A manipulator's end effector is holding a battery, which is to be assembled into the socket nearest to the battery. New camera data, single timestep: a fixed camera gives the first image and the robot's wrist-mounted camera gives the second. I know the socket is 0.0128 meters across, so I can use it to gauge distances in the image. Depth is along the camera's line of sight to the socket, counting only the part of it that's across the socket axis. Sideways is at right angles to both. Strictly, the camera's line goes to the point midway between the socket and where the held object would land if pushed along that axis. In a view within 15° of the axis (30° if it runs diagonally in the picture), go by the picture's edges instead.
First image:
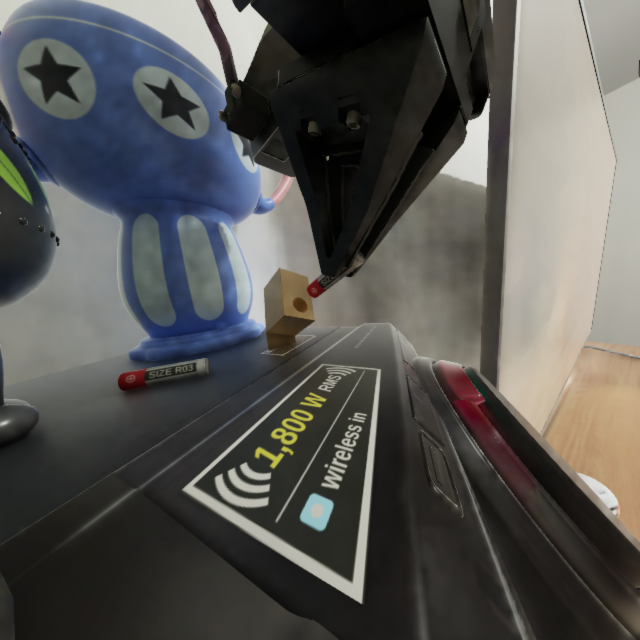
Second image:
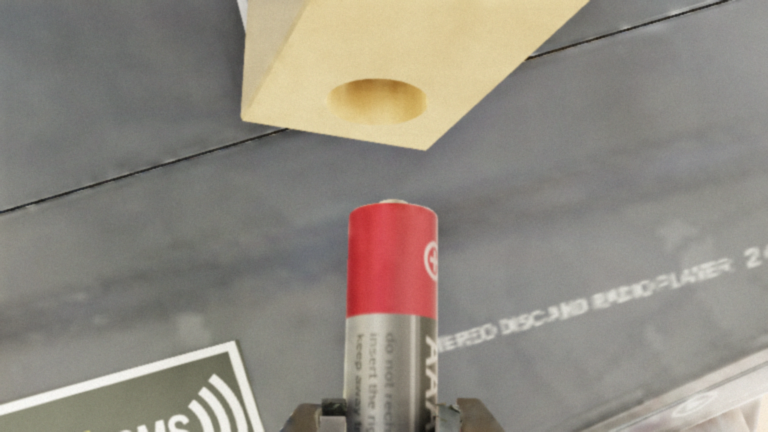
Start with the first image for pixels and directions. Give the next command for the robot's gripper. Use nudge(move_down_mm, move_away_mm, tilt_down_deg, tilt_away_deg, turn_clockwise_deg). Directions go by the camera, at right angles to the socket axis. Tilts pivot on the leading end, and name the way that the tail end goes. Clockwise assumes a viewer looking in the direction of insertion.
nudge(1.0, -2.7, -3, 2, 0)
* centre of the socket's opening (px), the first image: [300, 304]
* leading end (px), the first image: [311, 292]
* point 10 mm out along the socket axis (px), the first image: [307, 298]
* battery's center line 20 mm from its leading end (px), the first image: [329, 277]
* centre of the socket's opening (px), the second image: [376, 103]
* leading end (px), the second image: [393, 203]
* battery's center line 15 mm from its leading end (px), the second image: [391, 331]
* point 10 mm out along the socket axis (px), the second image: [376, 178]
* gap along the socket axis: 13.9 mm
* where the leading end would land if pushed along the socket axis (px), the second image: [393, 95]
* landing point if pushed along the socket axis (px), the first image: [301, 302]
